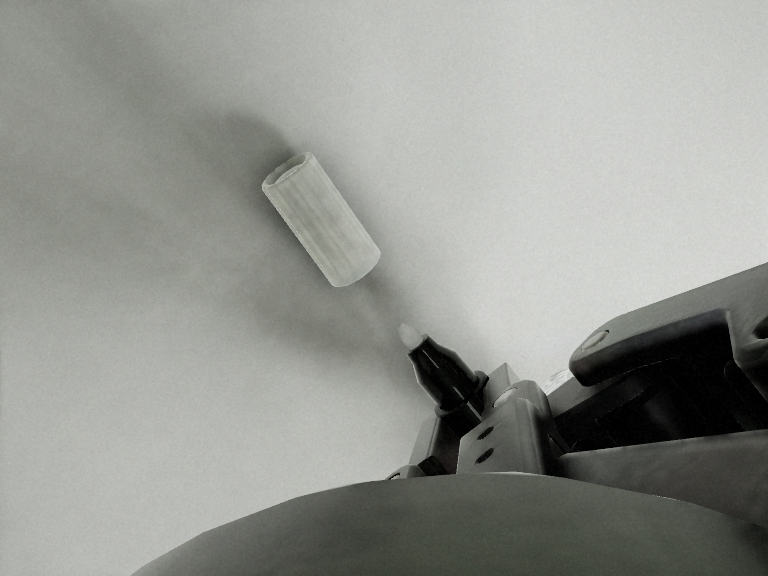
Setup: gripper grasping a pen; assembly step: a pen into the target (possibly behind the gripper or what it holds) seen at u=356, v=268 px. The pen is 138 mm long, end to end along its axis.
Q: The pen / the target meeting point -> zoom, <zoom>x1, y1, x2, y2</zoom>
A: <zoom>270, 190, 500, 420</zoom>
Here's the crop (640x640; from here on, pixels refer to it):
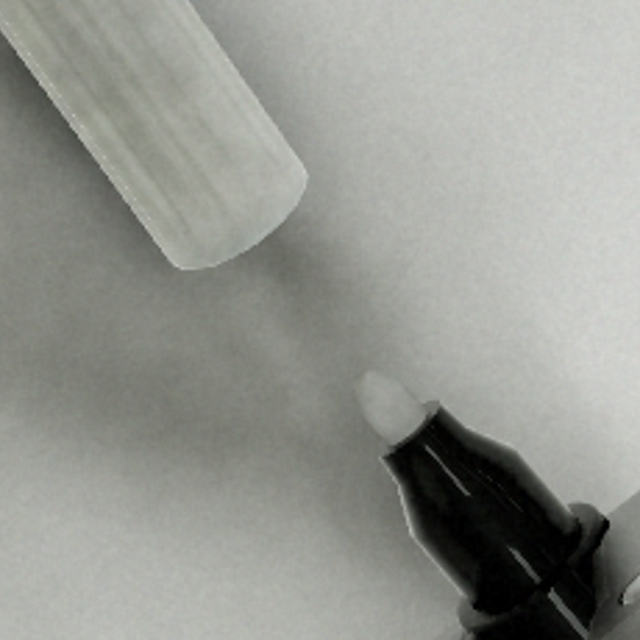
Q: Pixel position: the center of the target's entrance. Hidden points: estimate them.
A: (239, 217)
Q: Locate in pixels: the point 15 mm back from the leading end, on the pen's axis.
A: (478, 508)
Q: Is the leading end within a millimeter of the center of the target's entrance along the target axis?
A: no
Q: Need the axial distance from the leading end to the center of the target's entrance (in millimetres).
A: 12.8 mm
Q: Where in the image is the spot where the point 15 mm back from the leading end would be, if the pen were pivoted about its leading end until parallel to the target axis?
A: (452, 502)
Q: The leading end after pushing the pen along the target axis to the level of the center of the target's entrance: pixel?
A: (275, 253)
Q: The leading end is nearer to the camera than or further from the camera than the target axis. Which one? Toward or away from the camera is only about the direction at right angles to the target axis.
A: nearer
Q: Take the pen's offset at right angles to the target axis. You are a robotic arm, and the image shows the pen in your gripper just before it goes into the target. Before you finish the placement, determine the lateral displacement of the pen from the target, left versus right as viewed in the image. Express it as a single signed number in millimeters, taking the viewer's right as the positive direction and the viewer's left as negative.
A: +0.6 mm
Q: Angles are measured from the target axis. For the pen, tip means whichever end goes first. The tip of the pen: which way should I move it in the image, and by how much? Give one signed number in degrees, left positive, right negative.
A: -5°
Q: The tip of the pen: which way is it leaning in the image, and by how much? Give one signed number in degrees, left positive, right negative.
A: 5°
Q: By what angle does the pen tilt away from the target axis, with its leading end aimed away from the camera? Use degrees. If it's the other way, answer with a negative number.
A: 15
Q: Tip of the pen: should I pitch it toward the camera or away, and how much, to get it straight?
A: Toward, 15°
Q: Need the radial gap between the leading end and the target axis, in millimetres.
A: 9.9 mm
